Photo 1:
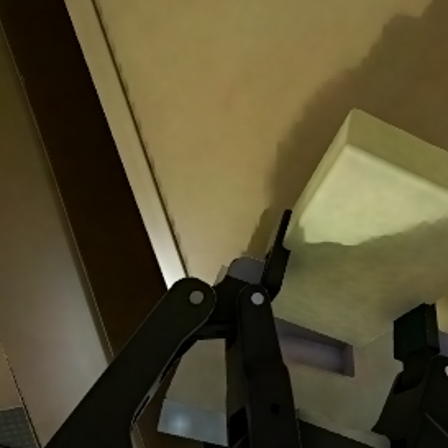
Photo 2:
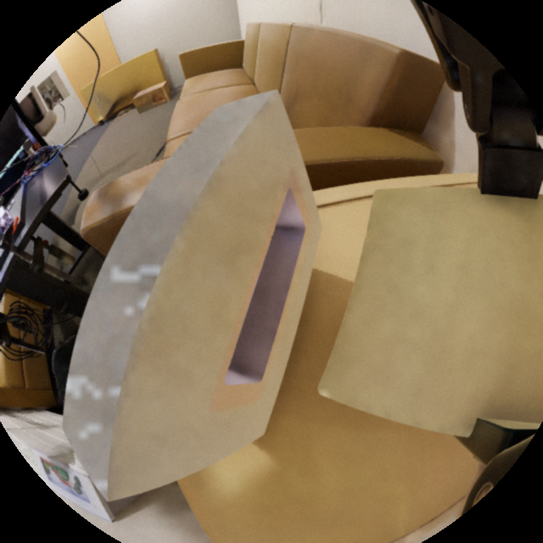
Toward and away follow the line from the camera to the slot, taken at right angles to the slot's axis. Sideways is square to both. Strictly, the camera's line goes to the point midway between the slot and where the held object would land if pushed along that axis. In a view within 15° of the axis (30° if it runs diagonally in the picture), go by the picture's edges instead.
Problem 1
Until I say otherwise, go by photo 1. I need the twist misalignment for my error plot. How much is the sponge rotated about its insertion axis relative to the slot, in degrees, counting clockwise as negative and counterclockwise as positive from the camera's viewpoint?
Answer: -2°
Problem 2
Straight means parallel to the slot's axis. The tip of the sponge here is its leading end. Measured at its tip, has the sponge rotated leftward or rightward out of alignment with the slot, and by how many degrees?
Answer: Leftward, 10°
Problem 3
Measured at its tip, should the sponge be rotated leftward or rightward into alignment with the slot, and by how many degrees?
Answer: Rightward, 10°
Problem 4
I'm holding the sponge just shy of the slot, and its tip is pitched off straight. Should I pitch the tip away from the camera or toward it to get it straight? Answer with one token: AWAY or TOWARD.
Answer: TOWARD
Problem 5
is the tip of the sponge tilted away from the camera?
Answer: yes
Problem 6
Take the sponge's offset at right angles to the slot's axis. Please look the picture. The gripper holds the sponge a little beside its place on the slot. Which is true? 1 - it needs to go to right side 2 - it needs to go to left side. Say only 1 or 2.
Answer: 1
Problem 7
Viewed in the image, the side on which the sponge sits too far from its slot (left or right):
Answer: Left
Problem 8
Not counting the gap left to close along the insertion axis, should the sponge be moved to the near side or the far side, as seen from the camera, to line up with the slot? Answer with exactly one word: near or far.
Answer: far
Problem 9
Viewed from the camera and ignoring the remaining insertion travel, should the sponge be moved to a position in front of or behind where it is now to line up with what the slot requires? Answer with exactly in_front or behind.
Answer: behind
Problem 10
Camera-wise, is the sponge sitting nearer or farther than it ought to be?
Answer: nearer
